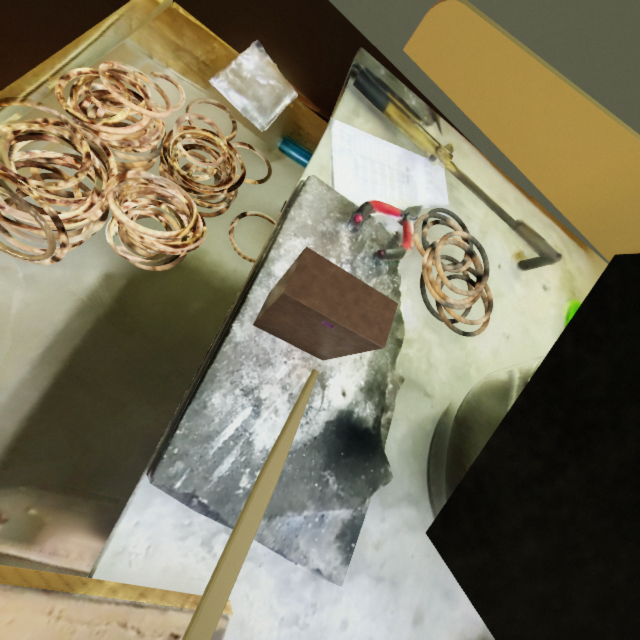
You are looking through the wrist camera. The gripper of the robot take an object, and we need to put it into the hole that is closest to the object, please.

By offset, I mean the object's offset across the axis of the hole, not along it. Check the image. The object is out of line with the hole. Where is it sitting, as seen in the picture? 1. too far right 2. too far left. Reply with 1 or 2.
1
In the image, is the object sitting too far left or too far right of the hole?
Right
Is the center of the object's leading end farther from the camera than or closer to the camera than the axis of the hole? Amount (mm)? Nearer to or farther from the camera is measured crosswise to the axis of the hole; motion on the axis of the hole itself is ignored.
6.9 mm closer
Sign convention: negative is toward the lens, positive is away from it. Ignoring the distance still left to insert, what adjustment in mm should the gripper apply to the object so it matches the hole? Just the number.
6.9
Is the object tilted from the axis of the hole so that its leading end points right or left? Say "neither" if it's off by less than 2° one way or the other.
right
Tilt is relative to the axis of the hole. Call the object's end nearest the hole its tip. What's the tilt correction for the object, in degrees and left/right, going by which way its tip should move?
2.5° left
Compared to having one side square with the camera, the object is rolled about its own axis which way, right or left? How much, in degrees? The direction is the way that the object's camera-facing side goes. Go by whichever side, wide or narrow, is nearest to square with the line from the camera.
Hard to tell from this view: somewhere between 11.0° right and 56.0° right. A closer look or another angle would help.
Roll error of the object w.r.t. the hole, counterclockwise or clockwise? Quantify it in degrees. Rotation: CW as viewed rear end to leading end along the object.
Hard to tell from this view: somewhere between 17.0° clockwise and 27.0° counterclockwise. I'd look again from closer, or from another side.
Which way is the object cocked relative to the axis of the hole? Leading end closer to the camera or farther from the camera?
farther
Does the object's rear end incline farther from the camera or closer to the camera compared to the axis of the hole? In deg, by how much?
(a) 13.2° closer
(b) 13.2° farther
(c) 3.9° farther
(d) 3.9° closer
d
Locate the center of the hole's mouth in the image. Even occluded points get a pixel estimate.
[328, 324]
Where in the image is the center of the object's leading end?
[315, 370]
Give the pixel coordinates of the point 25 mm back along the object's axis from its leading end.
[289, 431]
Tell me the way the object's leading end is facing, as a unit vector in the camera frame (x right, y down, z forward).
[0.39, -0.82, 0.42]
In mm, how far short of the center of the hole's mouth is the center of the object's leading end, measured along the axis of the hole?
23.3 mm
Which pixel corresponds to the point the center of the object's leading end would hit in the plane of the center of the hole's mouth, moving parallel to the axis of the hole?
[335, 321]
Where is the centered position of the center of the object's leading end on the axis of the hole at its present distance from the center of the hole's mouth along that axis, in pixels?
[309, 371]
